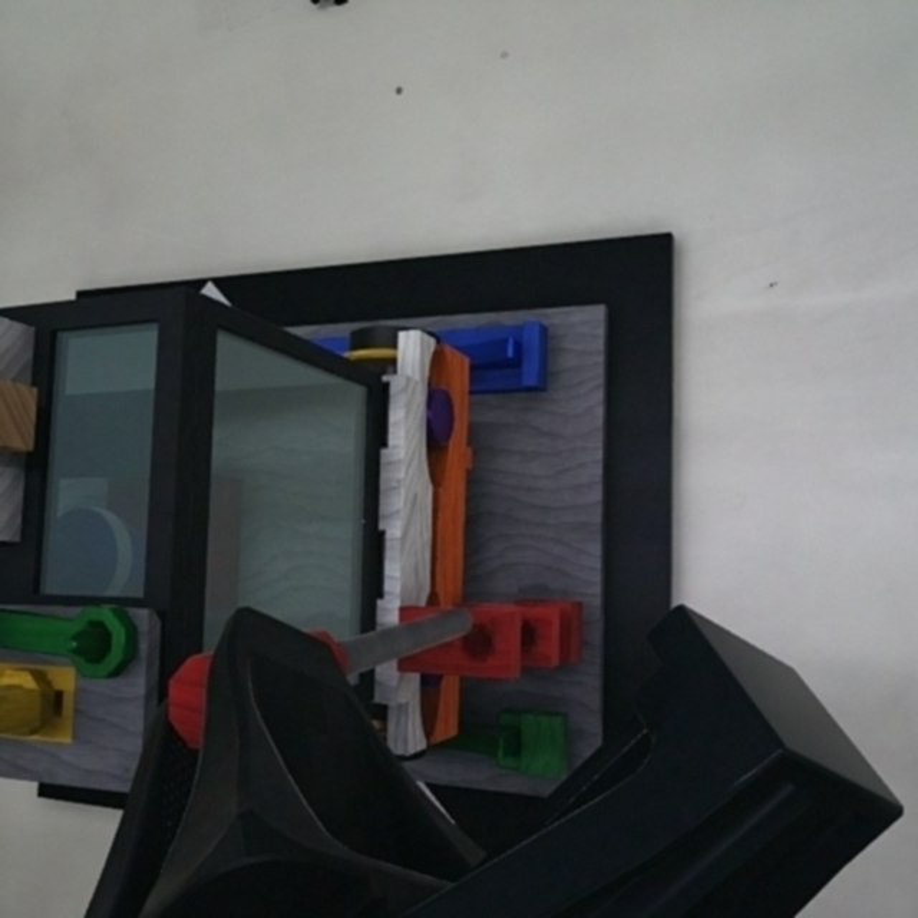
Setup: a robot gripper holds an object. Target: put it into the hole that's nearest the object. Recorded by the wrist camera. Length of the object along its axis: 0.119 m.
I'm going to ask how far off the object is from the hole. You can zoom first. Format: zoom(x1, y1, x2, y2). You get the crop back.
zoom(380, 580, 530, 730)
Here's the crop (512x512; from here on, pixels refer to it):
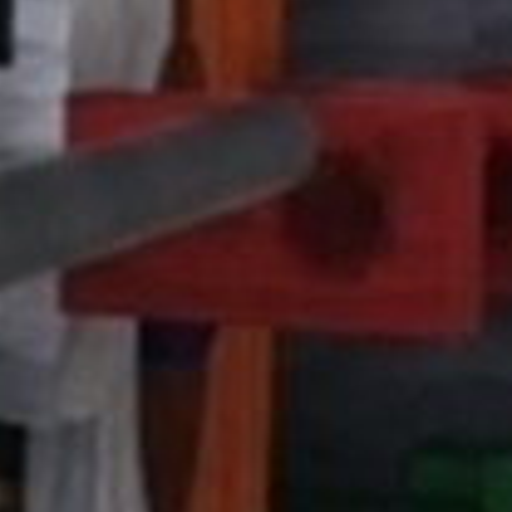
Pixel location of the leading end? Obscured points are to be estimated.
(300, 133)
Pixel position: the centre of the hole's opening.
(331, 216)
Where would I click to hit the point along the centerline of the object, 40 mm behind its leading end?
(89, 201)
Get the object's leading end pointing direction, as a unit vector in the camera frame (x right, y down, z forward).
[0.39, 0.03, 0.92]
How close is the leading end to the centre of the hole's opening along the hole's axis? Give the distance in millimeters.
12.1 mm
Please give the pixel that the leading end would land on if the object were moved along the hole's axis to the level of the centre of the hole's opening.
(349, 127)
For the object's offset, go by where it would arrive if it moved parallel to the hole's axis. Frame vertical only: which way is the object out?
Toward the top
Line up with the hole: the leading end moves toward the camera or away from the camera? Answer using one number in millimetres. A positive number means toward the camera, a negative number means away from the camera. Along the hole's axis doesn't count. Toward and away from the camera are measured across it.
-2.9
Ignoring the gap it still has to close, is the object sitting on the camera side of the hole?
Yes
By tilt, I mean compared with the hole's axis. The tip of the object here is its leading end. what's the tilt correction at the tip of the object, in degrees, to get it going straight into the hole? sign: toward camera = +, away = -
-3°
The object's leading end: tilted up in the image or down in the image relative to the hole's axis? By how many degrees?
up, 4°
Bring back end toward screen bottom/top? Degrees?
Toward screen top, 4°
